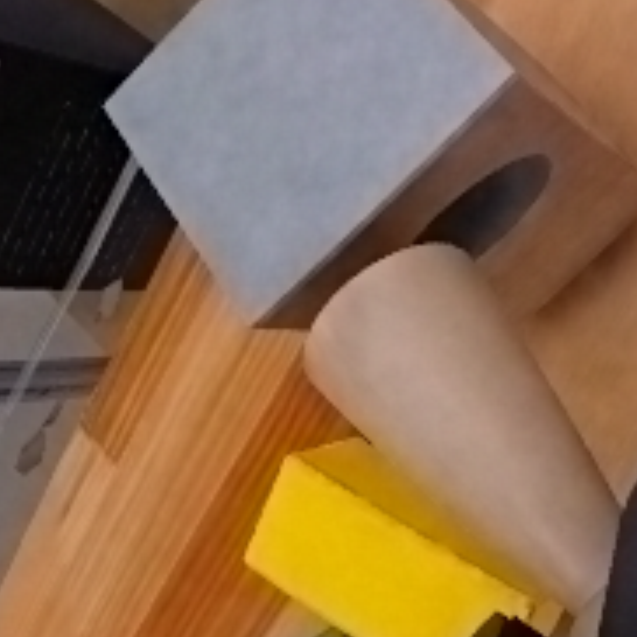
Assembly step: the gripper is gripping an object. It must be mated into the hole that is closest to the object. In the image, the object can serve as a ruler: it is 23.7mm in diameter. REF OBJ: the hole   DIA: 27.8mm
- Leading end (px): (392, 320)
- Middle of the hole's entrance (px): (474, 226)
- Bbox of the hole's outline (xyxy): [392, 154, 551, 292]
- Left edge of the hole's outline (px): (395, 289)
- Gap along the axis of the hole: 0.86 cm
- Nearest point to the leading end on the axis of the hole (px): (513, 271)
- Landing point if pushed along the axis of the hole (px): (350, 266)
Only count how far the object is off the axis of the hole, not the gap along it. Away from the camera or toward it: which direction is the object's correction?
Away from the camera.
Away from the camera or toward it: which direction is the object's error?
Toward the camera.
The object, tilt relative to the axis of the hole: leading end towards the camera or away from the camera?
Away
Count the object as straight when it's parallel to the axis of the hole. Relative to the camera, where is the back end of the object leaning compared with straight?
Toward the camera
